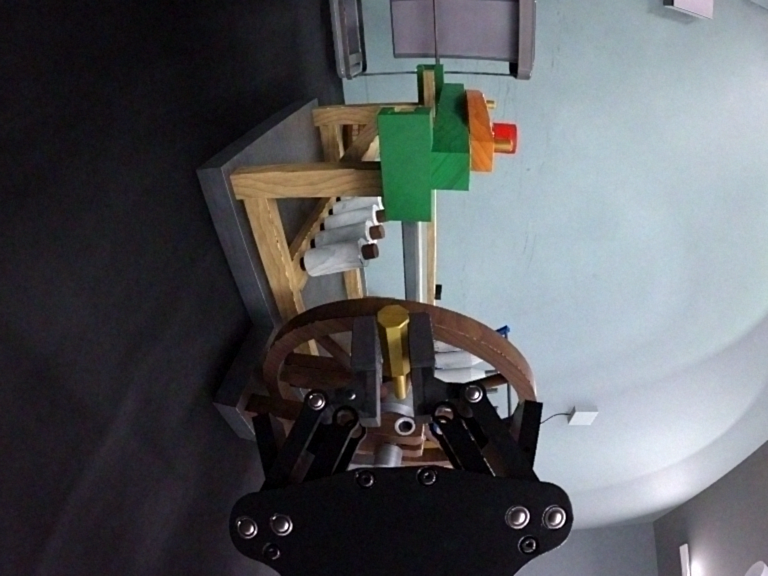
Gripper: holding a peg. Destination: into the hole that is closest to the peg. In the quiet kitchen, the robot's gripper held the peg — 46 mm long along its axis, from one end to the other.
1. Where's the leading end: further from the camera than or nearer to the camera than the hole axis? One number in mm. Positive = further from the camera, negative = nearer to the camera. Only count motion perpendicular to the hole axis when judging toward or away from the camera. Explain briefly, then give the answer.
Leading end at (400, 395), hole at (405, 426)
Gap along the axis ≈ 22.3 mm
Pushed straight in, it lands at (404, 421)
Its miss has a component of 4.5 px further from the camera
Scale that way ≈ 1.91 px/mm
Offset = 4.5 / 1.91 = 2.4 mm
Answer: +2.4

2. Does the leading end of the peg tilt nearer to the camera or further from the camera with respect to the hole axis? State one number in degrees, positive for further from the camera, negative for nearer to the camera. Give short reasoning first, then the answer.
If it were straight, the peg would be seen about 33° from end-on
It's seen about 33° from end-on
Its tail end leans 33 - 33 = 0°
Answer: 0
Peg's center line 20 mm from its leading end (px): (397, 365)
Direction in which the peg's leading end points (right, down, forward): [0.09, 0.75, 0.65]
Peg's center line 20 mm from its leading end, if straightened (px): (397, 365)
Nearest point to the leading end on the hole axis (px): (401, 400)
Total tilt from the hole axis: 1 deg
